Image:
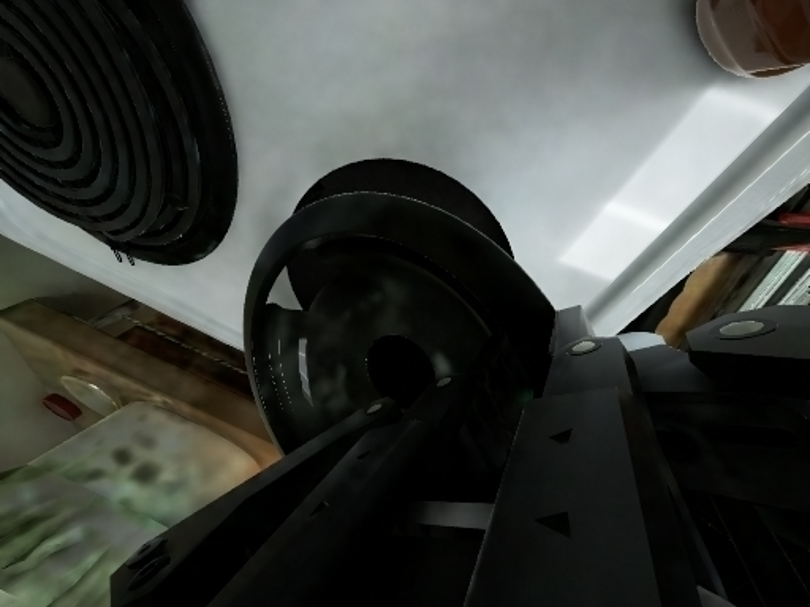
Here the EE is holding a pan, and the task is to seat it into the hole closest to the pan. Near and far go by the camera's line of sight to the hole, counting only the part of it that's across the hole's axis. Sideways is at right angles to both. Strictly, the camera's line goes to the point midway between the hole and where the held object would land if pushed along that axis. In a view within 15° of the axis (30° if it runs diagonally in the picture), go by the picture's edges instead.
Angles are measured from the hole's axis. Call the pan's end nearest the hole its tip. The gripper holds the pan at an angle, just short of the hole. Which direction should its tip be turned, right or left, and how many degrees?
Left, 21 degrees

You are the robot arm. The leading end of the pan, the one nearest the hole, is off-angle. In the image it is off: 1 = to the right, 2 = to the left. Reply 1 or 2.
1

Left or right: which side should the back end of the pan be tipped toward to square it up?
Right

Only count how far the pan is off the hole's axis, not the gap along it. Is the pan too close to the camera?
No.

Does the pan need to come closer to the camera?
Yes.

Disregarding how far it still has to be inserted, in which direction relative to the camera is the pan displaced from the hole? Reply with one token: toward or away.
away

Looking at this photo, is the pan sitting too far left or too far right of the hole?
It's sitting too far right.

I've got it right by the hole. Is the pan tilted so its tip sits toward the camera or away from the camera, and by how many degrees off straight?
Tip away from the camera, 10°
